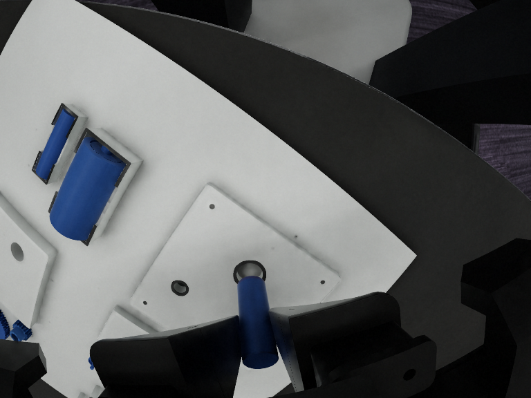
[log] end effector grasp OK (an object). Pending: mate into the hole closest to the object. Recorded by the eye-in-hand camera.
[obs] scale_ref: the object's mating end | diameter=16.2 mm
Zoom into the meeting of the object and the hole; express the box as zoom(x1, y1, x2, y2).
zoom(170, 208, 360, 398)
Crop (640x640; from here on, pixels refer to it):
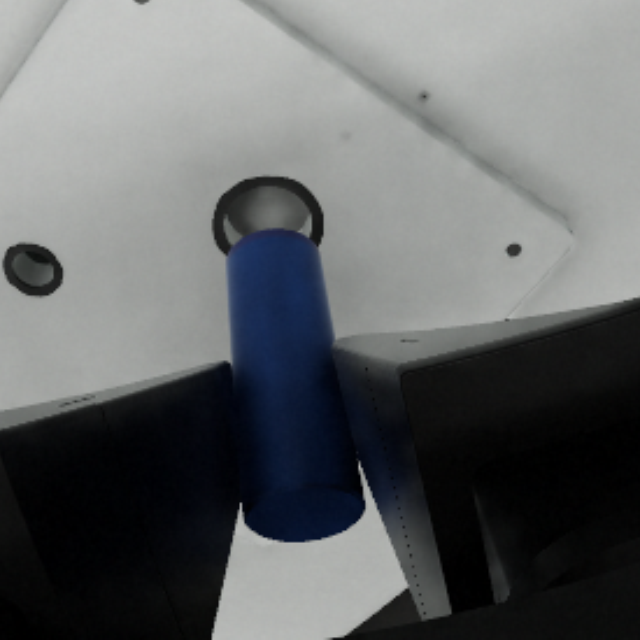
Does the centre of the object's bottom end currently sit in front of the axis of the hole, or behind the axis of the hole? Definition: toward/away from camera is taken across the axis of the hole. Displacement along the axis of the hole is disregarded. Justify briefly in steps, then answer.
Leading end at (273, 261), hole at (268, 225)
Gap along the axis ≈ 24.1 mm
Pushed straight in, it lands at (270, 197)
Its miss has a component of 27.7 px toward the viewer
Scale that way ≈ 4.53 px/mm
Offset = 27.7 / 4.53 = 6.1 mm
Final answer: In front
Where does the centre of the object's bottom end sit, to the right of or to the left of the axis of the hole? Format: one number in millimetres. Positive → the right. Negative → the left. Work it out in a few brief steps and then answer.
Leading end at (273, 261), hole at (268, 225)
Gap along the axis ≈ 24.1 mm
Pushed straight in, it lands at (270, 197)
Its miss has a component of 3.6 px to the right
Scale that way ≈ 5.17 px/mm
Offset = 3.6 / 5.17 = 0.7 mm
Final answer: +0.7
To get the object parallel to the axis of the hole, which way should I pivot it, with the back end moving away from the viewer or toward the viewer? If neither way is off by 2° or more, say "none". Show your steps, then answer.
If it were straight, the object would be seen about 31° from end-on
It's seen about 45° from end-on
Its back end leans 45 - 31 = 14° away from the viewer, so its leading end points toward the viewer
Final answer: Toward
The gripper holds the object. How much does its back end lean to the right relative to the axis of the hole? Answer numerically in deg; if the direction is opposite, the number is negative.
+3
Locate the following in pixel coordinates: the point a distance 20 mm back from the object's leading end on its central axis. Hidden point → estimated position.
(284, 351)
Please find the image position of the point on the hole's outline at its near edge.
(266, 185)
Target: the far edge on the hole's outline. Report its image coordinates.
(269, 262)
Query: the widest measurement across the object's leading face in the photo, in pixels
96
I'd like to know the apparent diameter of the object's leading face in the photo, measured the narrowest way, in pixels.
66
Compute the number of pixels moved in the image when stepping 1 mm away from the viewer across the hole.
4.5
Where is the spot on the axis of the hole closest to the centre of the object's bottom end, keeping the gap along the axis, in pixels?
(270, 291)
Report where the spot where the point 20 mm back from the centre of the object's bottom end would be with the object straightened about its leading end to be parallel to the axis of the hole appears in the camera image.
(275, 328)
